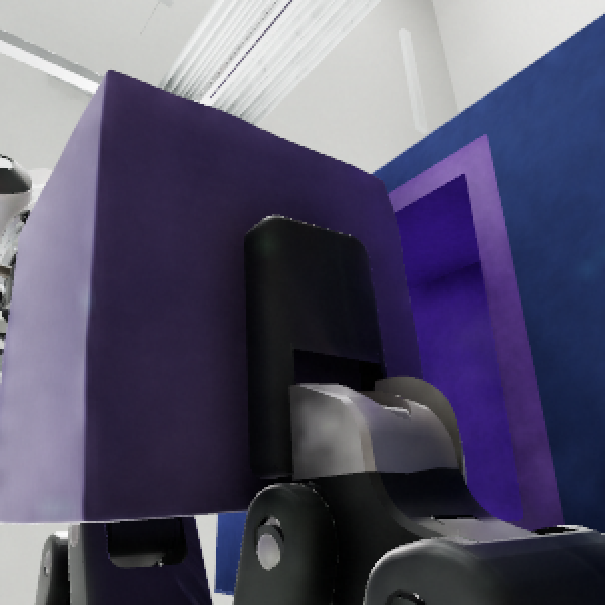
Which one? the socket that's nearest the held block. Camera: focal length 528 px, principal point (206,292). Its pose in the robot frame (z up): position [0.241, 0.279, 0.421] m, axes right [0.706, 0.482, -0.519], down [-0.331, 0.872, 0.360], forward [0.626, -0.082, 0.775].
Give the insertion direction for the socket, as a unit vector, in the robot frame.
[0.80, 0.61, 0.00]
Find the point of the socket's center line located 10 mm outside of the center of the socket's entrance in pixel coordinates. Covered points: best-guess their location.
(325,354)
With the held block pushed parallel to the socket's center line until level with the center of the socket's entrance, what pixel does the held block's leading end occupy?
(327,362)
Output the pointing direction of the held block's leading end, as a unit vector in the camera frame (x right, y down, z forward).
[0.86, 0.15, 0.49]
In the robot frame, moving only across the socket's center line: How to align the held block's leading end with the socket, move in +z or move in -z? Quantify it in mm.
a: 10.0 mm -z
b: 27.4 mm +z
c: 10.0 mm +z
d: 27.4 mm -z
a
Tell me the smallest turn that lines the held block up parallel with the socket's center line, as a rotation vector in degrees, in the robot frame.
[0, 0, 7]
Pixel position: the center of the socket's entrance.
(360,364)
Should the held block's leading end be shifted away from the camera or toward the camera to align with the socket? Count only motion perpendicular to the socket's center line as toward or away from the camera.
Toward
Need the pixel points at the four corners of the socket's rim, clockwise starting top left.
(273,282), (464,170), (535,520), (275,524)
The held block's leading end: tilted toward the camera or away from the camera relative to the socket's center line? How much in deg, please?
Away, 2.6 degrees
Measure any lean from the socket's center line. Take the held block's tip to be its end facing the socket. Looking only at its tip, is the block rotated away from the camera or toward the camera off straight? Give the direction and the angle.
Away from the camera, 2.6°
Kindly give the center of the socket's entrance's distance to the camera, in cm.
11.9 cm
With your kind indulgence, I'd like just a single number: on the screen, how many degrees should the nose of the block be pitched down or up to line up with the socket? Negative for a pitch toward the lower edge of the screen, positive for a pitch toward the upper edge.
-6.4°
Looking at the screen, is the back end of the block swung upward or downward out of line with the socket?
downward
